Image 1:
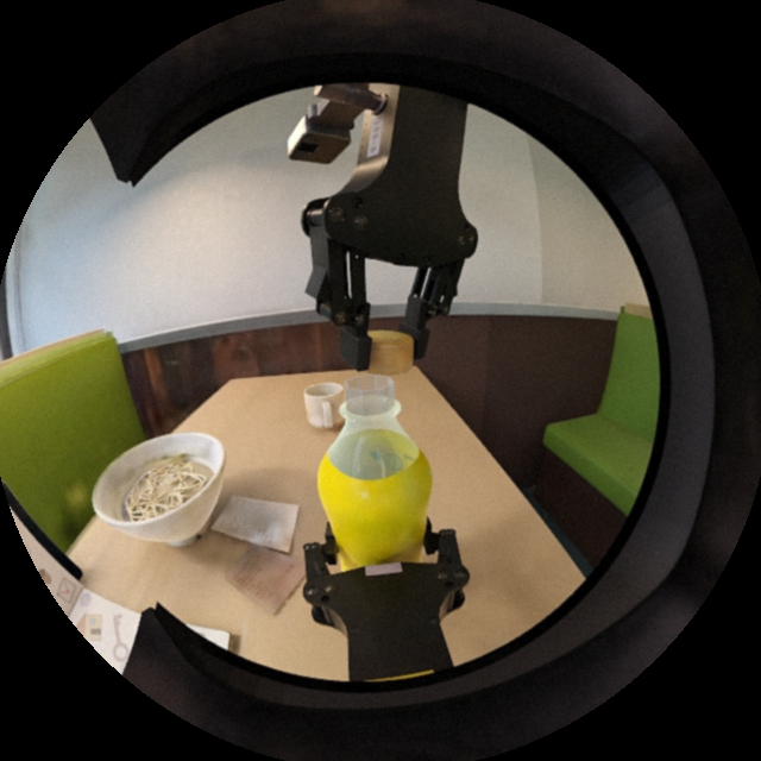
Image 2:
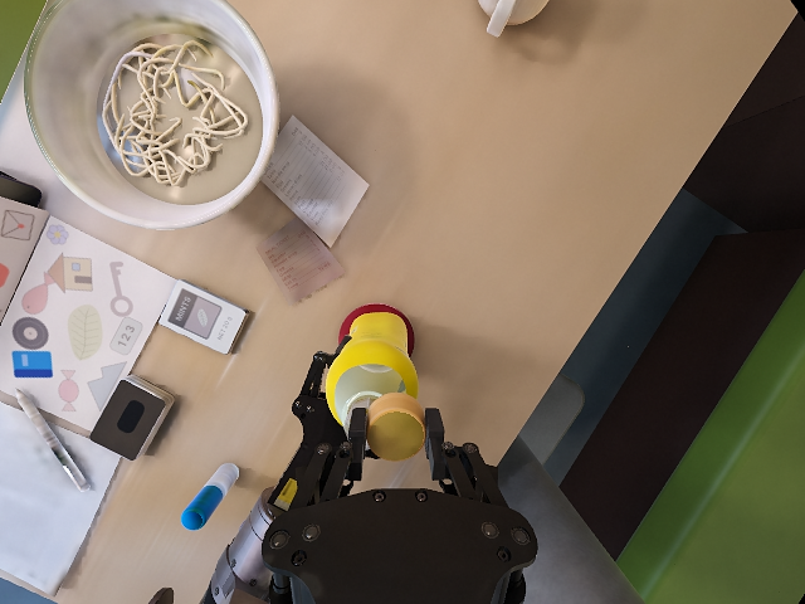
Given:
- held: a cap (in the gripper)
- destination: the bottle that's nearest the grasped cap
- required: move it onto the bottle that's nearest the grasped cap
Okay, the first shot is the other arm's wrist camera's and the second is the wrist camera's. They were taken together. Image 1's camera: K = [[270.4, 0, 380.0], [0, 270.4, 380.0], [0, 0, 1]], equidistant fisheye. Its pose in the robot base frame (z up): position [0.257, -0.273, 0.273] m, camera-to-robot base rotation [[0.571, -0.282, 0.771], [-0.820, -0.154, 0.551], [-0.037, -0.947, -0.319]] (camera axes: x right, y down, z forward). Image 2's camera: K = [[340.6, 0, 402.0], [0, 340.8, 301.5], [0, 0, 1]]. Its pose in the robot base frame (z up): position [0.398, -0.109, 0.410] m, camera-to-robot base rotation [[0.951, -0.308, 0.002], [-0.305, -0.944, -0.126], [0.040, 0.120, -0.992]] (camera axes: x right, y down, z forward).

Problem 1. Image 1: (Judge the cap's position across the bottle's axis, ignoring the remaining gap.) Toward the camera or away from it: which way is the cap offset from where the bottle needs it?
Away
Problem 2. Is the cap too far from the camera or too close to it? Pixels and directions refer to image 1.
Too far from the camera, by 15.7 mm.
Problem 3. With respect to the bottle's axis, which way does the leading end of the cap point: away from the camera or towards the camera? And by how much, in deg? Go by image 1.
5 deg away
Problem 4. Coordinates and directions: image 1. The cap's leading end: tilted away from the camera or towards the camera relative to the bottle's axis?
Away
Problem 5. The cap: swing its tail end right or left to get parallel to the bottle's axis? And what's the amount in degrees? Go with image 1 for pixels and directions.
4 deg left
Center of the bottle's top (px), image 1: (368, 382)
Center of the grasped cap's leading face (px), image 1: (383, 364)
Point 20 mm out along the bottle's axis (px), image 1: (366, 342)
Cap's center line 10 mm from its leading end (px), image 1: (384, 347)
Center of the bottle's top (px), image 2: (366, 428)
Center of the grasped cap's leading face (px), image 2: (395, 418)
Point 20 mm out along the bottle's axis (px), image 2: (364, 447)
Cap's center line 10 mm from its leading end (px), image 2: (395, 429)
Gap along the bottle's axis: 4.3 mm
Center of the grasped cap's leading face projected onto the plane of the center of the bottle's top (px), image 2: (395, 414)
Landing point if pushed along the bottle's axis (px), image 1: (384, 372)
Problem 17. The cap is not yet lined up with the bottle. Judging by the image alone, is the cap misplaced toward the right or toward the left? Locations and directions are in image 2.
Toward the right
